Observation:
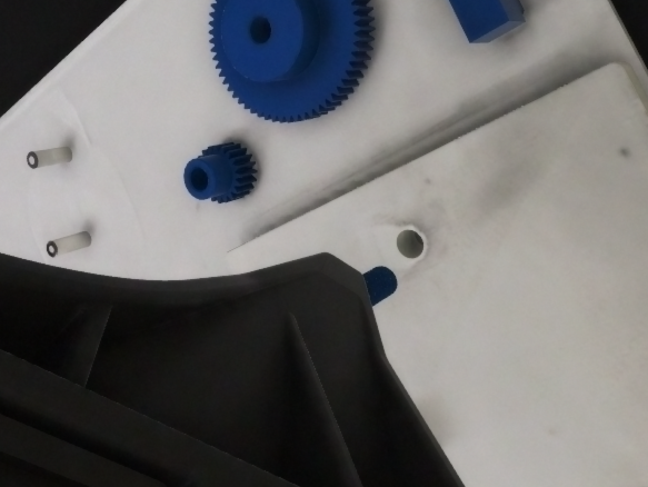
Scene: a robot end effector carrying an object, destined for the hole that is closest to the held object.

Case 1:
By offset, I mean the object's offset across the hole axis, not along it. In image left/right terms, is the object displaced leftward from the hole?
No
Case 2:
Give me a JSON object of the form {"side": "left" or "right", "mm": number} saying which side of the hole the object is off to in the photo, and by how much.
{"side": "right", "mm": 7}
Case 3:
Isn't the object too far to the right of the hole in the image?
Yes
